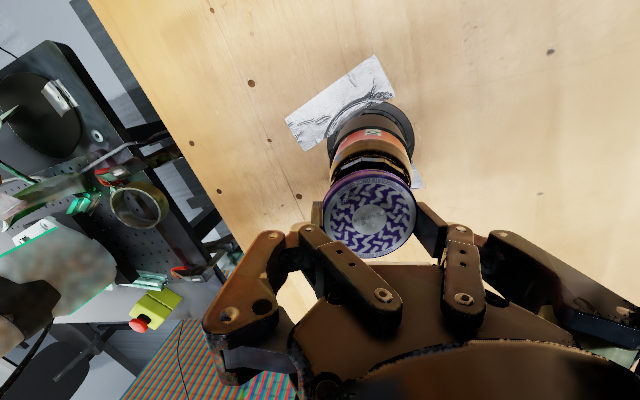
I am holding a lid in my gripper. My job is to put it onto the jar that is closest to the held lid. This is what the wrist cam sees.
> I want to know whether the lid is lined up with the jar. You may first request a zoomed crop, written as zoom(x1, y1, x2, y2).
zoom(310, 110, 460, 260)
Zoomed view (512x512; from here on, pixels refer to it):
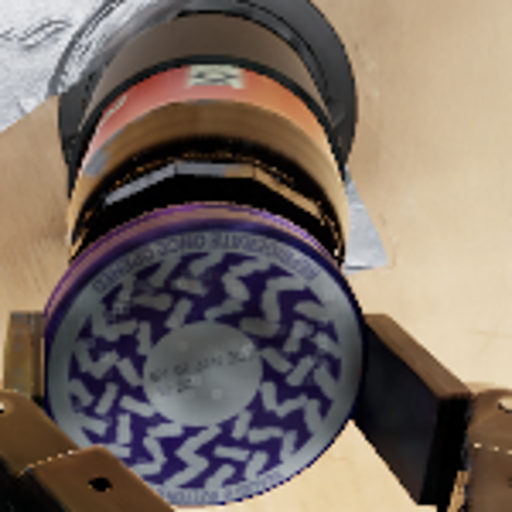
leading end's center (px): [195, 356]
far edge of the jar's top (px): [197, 413]
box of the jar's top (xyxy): [67, 174, 346, 412]
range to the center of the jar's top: 17.7 cm
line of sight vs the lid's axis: 30.0°
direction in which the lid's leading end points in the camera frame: [0.01, -0.42, 0.91]
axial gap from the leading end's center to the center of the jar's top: 12.9 mm
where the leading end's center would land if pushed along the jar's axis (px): [196, 324]
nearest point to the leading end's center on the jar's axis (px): [200, 333]
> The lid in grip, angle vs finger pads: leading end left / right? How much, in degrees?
right, 0.7°
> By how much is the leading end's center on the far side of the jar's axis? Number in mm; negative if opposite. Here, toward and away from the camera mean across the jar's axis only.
5.7
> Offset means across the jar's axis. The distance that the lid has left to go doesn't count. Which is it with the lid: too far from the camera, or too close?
Too far from the camera, 5.7 mm.
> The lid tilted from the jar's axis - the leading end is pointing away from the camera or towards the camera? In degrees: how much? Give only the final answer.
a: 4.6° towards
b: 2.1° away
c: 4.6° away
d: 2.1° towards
c
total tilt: 11.6°
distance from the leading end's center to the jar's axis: 5.8 mm
